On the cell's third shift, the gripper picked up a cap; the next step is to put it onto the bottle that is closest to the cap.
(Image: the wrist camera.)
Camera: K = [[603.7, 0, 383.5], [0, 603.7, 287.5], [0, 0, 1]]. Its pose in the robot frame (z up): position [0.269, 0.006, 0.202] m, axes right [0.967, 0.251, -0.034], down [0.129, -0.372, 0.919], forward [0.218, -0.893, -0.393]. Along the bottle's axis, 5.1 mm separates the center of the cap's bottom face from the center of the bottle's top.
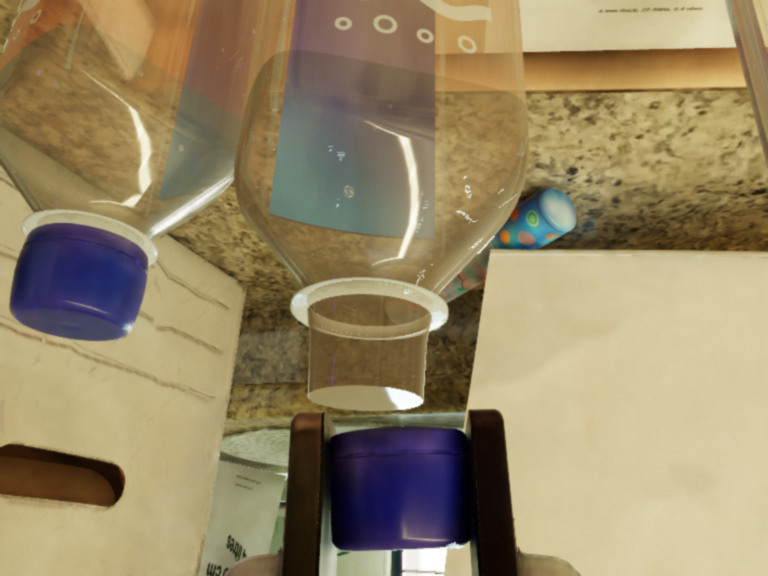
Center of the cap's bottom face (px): (397, 436)
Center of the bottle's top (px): (365, 399)
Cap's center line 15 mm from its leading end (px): (400, 511)
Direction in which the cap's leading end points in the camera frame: [-0.04, -0.93, 0.36]
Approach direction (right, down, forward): [0.03, -0.92, 0.39]
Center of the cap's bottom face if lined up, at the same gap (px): (363, 425)
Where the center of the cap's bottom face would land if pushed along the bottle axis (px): (397, 412)
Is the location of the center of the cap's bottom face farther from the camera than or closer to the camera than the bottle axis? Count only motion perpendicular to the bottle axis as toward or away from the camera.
Farther
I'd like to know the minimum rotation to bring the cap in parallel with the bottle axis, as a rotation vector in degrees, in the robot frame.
[-1, -4, 0]
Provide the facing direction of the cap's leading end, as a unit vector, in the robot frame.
[-0.08, 0.01, -1.00]
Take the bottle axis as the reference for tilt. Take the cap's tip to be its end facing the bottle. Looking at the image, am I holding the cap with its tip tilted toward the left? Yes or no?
Yes
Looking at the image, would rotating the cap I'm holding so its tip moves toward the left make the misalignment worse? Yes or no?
Yes
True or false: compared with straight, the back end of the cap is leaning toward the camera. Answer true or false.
false
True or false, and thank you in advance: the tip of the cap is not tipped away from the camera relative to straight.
True
